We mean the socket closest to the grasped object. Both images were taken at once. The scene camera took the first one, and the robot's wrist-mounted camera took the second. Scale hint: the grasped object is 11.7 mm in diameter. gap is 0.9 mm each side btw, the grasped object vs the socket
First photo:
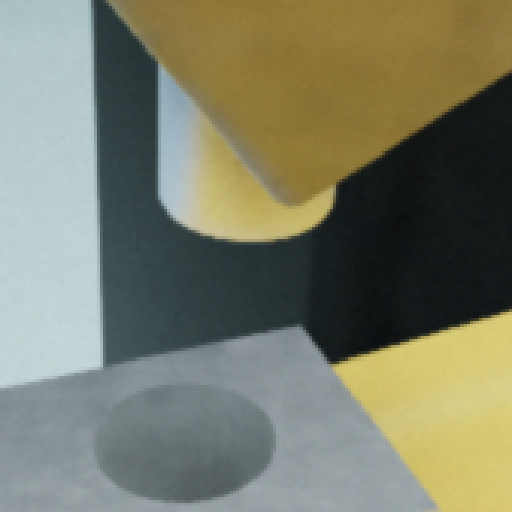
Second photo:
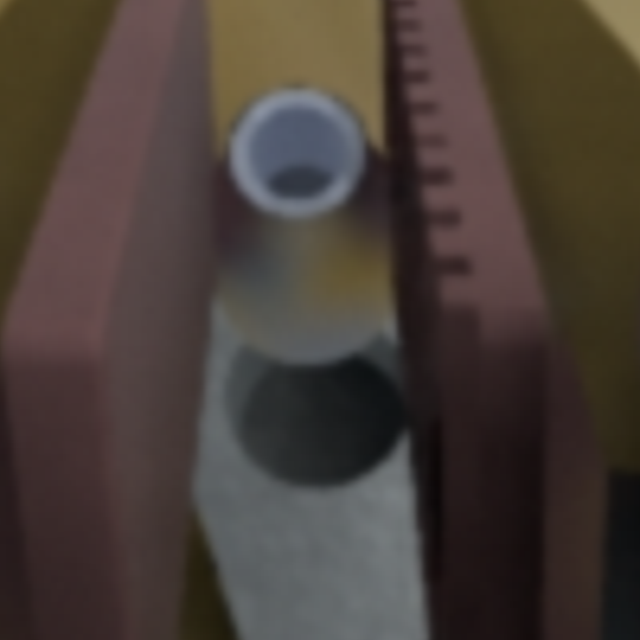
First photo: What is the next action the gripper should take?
Move the grasped object 0.0039 m to the left. Then slide it straight in.
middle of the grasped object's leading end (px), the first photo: (246, 198)
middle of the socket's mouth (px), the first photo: (185, 438)
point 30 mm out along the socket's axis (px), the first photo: (189, 64)
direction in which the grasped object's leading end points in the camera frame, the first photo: [-0.07, 0.88, 0.47]
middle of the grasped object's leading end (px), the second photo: (308, 275)
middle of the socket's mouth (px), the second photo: (318, 396)
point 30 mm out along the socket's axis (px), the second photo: (300, 301)
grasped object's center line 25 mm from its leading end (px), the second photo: (297, 152)
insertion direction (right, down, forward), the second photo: [0.03, 0.19, 0.98]
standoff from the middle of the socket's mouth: 0.0205 m
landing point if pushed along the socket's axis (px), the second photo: (319, 343)
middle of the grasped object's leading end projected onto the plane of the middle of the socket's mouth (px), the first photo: (237, 437)
